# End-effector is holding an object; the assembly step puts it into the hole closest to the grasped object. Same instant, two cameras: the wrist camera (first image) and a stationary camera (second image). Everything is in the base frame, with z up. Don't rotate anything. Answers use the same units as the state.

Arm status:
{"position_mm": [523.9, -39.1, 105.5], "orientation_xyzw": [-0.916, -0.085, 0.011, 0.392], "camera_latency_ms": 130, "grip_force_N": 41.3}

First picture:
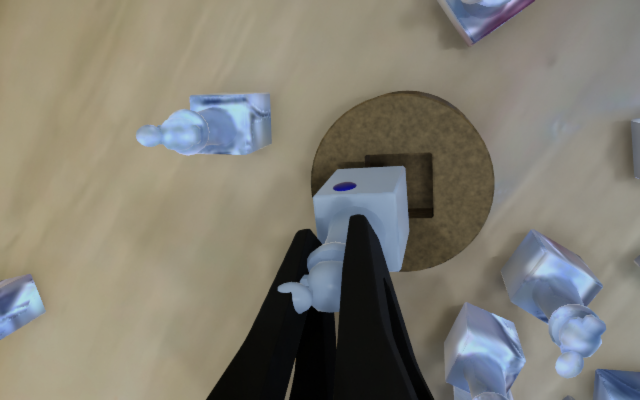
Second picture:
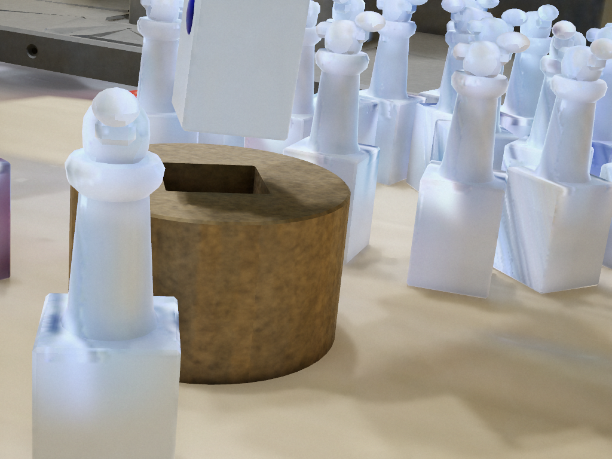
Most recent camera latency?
130 ms
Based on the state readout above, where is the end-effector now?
[523.9, -39.1, 105.5]
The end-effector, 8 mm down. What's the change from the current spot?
[0.0, 0.0, -8.0]
